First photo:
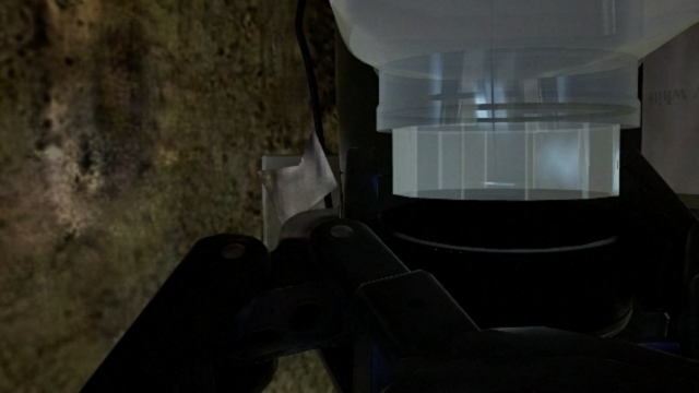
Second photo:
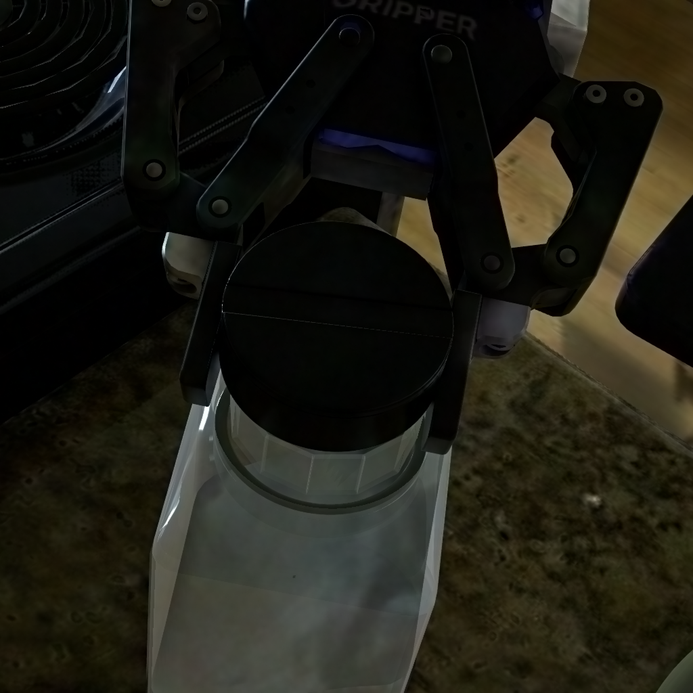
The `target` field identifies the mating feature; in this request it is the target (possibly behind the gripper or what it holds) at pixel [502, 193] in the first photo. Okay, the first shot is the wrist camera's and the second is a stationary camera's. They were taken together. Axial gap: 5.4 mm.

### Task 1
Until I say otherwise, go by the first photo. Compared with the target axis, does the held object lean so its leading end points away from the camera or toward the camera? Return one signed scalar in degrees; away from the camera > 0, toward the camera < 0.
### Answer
-7.7
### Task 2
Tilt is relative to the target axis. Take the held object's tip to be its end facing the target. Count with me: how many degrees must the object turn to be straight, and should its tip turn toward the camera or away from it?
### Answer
7.7 degrees, away from the camera.
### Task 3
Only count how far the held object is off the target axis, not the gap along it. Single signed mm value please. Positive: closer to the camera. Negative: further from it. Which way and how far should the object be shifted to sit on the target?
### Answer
-4
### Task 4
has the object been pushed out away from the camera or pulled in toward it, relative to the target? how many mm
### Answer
pulled in toward the camera, 4 mm
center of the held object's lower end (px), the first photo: (500, 218)
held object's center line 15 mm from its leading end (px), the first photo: (499, 284)
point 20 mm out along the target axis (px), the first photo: (502, 281)
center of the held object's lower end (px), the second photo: (330, 355)
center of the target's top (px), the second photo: (330, 382)
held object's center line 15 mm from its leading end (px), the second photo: (337, 320)
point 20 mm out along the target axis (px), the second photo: (340, 328)
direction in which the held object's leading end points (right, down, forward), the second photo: [-0.12, 0.56, 0.82]
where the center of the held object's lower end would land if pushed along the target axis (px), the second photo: (328, 369)
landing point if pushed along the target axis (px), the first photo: (500, 194)
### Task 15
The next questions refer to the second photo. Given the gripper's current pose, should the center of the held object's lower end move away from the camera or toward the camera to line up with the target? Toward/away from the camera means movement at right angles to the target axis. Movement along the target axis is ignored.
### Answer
toward
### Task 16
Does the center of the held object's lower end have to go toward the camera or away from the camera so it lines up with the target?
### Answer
toward
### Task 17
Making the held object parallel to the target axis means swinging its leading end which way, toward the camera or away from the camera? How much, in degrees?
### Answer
toward, 7.7°
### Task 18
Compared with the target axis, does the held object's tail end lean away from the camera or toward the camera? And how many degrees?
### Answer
toward, 7.7°
